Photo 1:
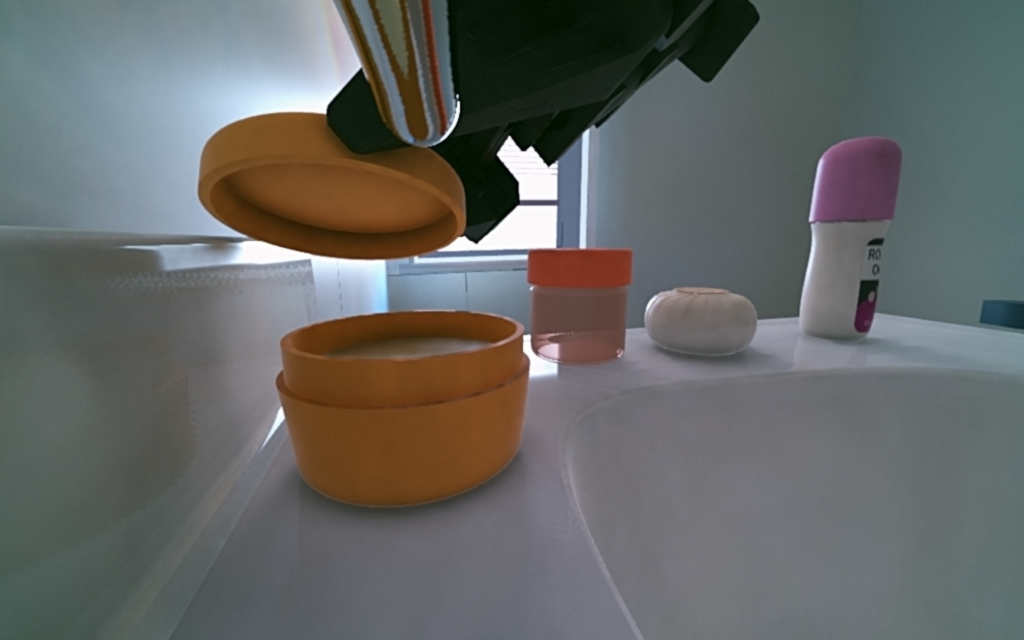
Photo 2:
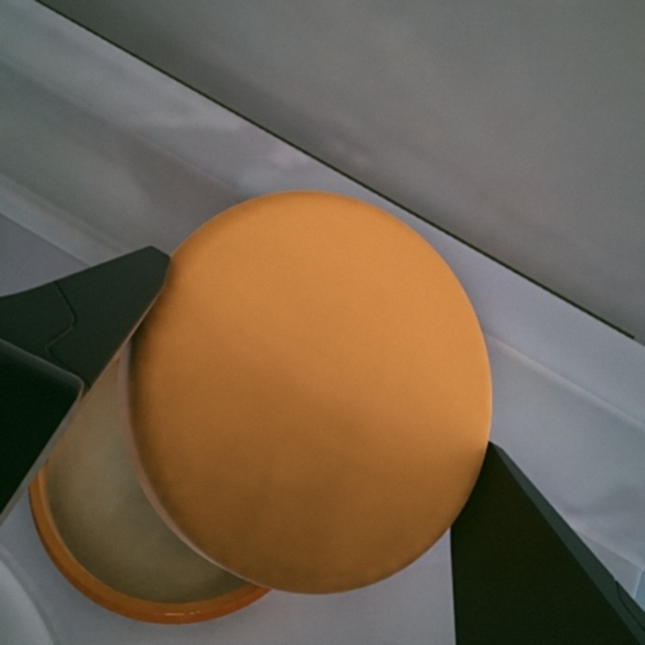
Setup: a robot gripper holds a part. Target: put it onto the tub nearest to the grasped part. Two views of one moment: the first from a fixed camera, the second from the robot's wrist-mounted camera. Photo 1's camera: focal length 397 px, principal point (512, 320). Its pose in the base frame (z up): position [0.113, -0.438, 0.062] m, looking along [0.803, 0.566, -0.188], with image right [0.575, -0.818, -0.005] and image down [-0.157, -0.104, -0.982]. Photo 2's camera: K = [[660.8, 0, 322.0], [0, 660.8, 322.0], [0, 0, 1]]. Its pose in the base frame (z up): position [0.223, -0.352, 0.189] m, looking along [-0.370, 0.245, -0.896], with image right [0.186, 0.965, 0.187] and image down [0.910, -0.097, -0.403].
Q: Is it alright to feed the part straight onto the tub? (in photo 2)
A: Not yet. Tilt the part's tail end 16° to the left and 12° toward the top of the picture, pivoting on its leading end. Move the part 22.9 mm to the left and 7.0 mm toward the bottom of the picture. Then guide it straight on.
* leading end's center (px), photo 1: (347, 224)
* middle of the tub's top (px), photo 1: (410, 328)
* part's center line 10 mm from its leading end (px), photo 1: (348, 194)
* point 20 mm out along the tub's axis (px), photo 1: (406, 260)
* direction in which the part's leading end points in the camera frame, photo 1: [0.05, 0.98, -0.17]
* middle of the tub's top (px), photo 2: (186, 452)
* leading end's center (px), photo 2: (309, 386)
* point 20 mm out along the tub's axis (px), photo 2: (187, 430)
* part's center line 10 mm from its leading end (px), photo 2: (333, 382)
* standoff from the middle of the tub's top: 30.7 mm
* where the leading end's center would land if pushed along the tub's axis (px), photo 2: (287, 427)
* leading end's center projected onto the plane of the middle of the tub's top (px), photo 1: (355, 321)
